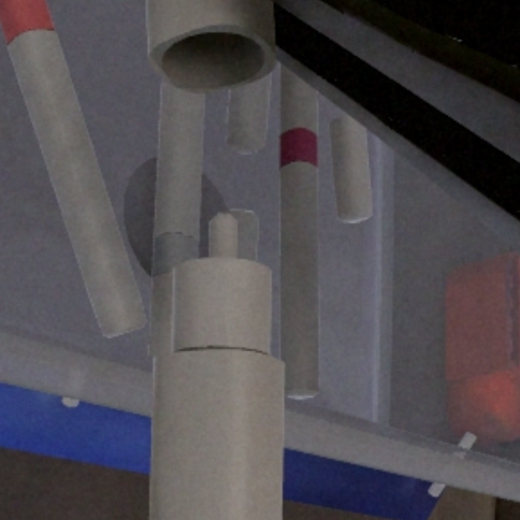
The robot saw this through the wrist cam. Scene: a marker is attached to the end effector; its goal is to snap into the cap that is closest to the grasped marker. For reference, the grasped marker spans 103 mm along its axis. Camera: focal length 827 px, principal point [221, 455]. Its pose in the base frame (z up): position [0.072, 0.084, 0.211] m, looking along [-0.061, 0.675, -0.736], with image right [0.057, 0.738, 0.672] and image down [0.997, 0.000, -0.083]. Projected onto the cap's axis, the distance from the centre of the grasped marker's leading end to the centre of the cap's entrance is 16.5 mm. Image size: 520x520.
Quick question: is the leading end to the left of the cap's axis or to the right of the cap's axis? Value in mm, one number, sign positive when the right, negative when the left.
+0.2
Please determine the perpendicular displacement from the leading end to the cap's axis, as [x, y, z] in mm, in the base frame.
[0.0, -0.1, -0.2]
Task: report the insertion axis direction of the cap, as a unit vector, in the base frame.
[-1.00, 0.00, 0.00]
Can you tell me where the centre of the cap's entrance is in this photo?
[213, 61]
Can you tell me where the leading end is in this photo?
[223, 213]
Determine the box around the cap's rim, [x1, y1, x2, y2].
[161, 31, 264, 87]
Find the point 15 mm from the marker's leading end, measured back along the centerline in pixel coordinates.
[220, 354]
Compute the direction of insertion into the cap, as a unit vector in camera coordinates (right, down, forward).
[-0.05, -1.00, 0.06]
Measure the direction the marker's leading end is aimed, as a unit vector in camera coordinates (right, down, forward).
[0.02, -1.00, 0.06]
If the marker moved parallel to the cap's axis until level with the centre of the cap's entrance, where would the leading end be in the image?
[215, 60]
